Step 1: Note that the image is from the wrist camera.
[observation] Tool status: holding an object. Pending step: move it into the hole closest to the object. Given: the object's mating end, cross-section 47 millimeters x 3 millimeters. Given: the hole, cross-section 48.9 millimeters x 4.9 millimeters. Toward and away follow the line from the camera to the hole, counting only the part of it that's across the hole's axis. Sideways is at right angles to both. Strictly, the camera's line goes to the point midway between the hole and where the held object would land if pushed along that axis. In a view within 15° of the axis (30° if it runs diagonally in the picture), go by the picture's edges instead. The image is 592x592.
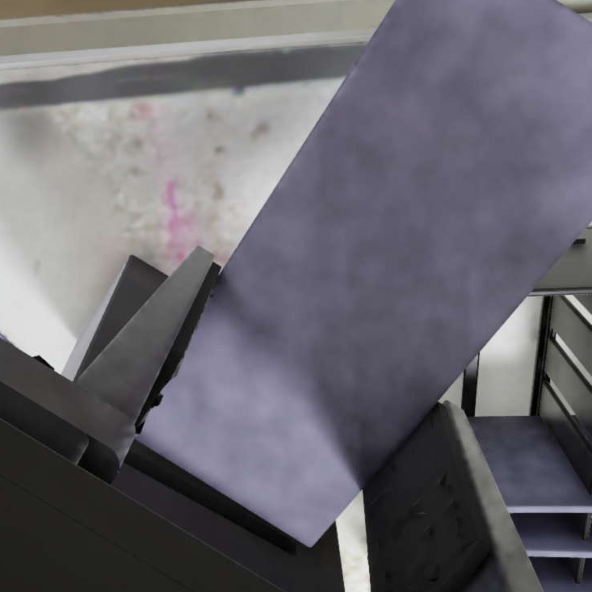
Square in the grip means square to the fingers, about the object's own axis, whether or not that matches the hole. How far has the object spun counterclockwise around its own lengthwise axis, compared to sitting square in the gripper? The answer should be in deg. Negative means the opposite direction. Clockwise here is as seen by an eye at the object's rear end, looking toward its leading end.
-1
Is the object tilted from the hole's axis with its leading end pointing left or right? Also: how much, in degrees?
right, 2°
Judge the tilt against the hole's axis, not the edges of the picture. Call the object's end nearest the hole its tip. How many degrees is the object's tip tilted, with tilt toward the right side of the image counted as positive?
2°
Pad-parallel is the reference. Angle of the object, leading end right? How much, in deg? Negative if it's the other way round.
0
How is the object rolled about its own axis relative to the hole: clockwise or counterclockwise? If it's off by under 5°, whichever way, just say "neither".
clockwise
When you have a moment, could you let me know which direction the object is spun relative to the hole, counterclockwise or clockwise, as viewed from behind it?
Clockwise
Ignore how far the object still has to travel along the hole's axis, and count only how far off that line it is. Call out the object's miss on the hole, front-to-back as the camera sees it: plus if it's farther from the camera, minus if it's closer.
-2.0 mm
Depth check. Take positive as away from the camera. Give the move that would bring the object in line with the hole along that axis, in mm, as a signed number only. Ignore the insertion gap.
+2.0
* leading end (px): [215, 487]
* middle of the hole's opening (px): [201, 497]
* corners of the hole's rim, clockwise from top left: [105, 436], [295, 542], [296, 557], [100, 449]
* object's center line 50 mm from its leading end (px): [354, 301]
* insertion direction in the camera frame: [-0.51, 0.76, 0.40]
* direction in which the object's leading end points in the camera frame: [-0.49, 0.78, 0.40]
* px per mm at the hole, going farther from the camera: 2.6
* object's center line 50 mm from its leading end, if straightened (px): [361, 306]
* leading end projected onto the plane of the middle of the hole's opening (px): [201, 504]
